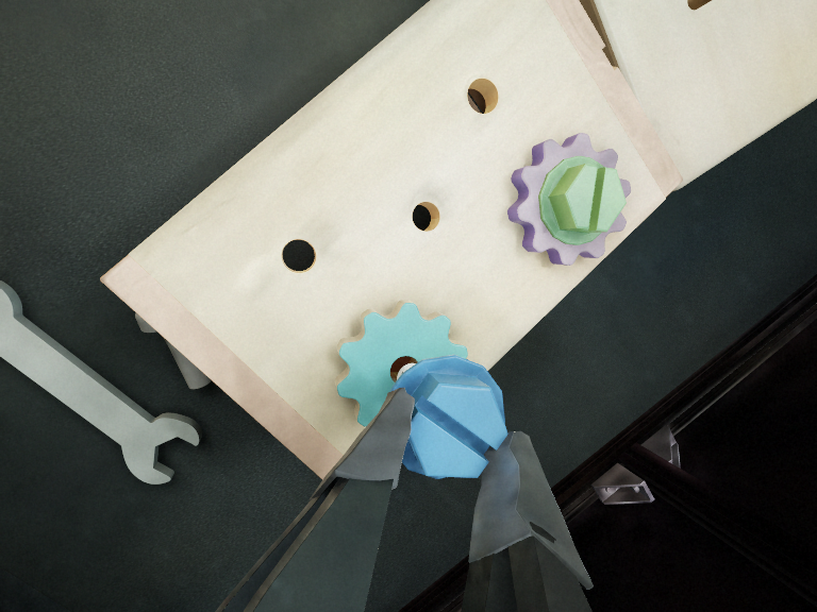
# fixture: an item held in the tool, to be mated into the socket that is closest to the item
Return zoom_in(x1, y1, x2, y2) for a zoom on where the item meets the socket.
zoom_in(340, 310, 450, 420)
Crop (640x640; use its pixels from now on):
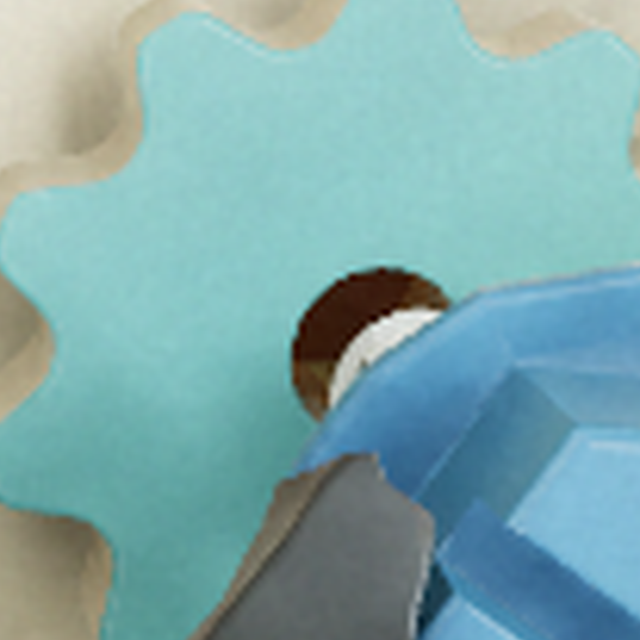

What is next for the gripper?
Tilt the item's rear end 3° right and 4° down in the image, pivoting on its leading end. Shift the item 1.4 mm left and 1.1 mm up in the image. Then push it straight in.
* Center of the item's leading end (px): (411, 385)
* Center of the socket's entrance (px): (379, 356)
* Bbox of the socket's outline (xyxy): [291, 268, 465, 443]
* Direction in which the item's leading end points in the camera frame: [-0.20, -0.07, 0.98]
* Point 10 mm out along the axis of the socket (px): (417, 401)
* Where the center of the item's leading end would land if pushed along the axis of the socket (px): (398, 371)
